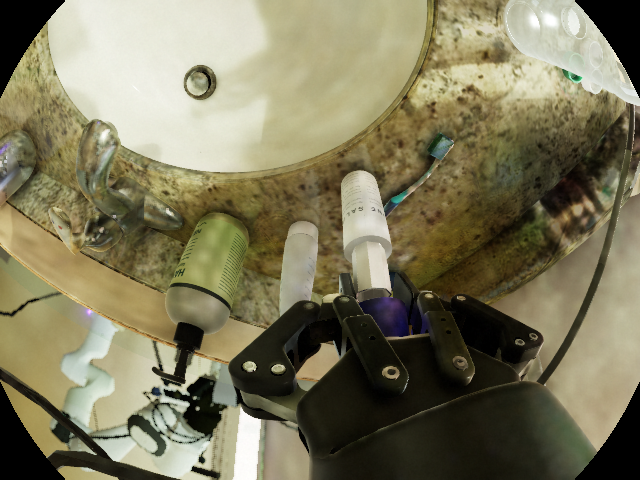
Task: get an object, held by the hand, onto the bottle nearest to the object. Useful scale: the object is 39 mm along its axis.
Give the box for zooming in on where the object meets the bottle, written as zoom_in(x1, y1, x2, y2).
zoom_in(320, 270, 420, 370)
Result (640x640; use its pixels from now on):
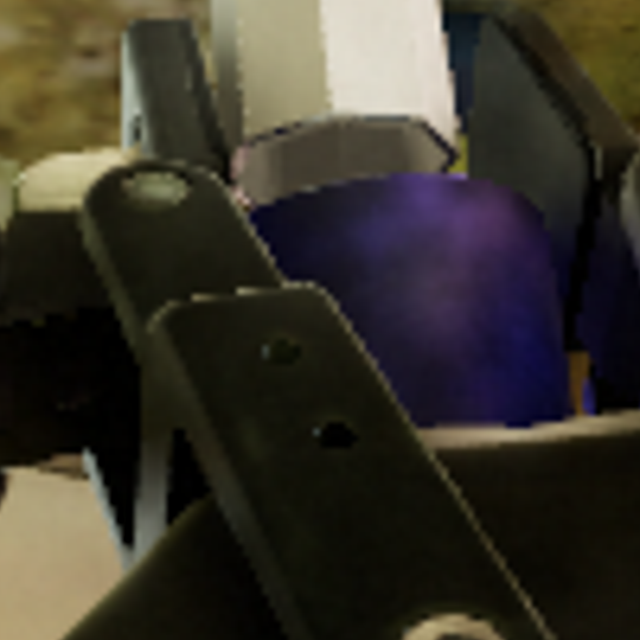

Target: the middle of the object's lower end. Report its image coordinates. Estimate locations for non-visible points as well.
[371, 256]

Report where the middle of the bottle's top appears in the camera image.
[341, 170]

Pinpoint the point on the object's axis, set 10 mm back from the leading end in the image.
[381, 348]

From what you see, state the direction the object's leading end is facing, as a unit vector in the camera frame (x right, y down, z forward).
[0.02, -0.73, 0.68]

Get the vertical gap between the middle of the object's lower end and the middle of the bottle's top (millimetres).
7

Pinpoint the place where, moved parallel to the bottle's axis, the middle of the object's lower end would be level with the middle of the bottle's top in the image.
[365, 198]

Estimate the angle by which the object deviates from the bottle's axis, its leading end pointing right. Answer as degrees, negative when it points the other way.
-1

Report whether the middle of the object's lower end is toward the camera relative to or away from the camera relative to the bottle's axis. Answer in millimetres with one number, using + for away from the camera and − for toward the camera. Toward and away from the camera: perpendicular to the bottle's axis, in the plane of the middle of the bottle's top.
7

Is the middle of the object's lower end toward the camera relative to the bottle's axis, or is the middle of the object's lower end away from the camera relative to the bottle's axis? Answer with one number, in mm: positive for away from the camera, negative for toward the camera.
7

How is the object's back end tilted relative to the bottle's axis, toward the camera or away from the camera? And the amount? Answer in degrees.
0°

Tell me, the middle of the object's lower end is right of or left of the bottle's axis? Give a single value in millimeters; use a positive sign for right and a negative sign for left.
2

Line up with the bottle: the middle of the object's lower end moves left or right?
Left
